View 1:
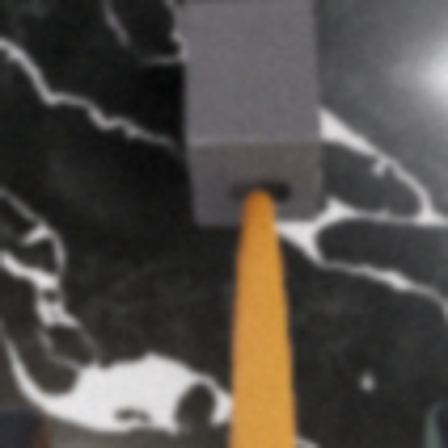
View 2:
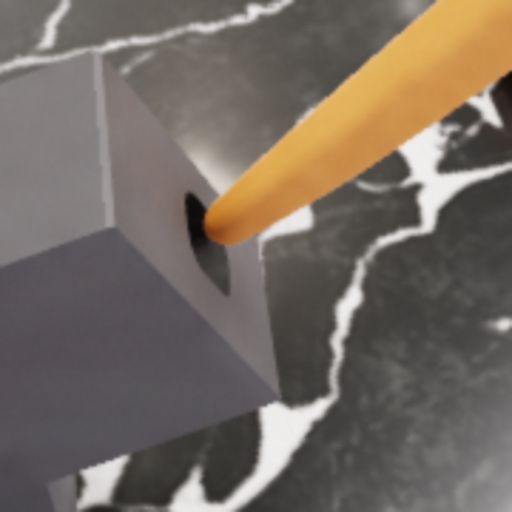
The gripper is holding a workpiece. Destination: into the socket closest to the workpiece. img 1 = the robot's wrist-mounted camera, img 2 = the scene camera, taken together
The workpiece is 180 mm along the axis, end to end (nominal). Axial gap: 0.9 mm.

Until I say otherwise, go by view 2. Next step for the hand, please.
Swing the workpiece's back end 15° down in the image and 19° farther from the camera, pivoting on its leading end. Shift the workpiece 1.3 mm farther from the camera. Then guide it straight in.
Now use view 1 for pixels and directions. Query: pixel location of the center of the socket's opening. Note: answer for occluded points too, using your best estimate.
x=260, y=193
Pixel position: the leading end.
x=258, y=194
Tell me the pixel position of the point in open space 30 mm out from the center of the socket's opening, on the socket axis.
x=266, y=374
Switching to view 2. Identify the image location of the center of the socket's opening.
x=209, y=244
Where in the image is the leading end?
x=211, y=234
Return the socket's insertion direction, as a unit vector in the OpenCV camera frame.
[-0.94, 0.33, 0.07]
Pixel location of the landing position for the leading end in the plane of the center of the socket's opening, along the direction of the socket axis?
x=201, y=238
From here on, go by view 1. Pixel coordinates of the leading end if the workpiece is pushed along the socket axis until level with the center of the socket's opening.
x=258, y=189
